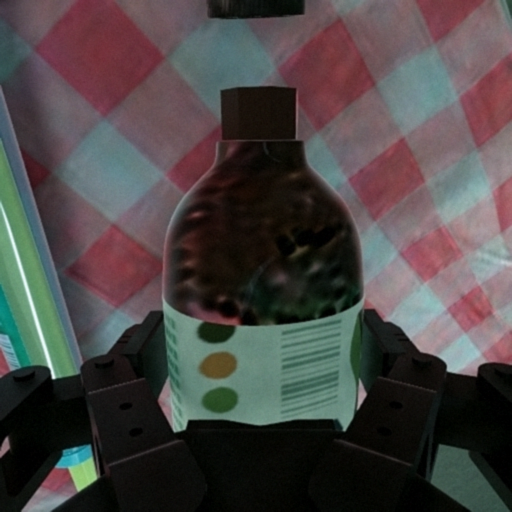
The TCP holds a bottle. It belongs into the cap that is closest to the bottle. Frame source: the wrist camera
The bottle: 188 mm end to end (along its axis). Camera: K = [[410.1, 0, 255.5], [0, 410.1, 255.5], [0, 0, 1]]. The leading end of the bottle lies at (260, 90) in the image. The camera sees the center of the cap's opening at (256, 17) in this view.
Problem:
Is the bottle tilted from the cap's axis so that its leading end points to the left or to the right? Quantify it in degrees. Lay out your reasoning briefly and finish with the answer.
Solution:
Leading end at (260, 90)
50 mm back along its center line: (262, 255)
If it were straight, that would be at (264, 242)
The difference has a component of 2.7 px to the left
At about 2.95 px/mm, that's 2.7 / 2.95 = 0.9 mm
Its tail end leans asin(0.9 / 50) = 1° that way, so its leading end points to the right
Answer: 1° right
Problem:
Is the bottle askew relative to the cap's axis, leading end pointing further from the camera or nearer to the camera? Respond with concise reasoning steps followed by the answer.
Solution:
If it were straight, the bottle would be seen about 97° from end-on
It's seen about 84° from end-on
Its tail end leans 97 - 84 = 13° nearer to the camera, so its leading end points further from the camera
Answer: Further
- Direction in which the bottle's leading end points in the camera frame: [-0.02, -0.96, -0.28]
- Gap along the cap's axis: 18.7 mm
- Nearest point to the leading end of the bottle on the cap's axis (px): (258, 86)
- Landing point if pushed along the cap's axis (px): (257, 16)
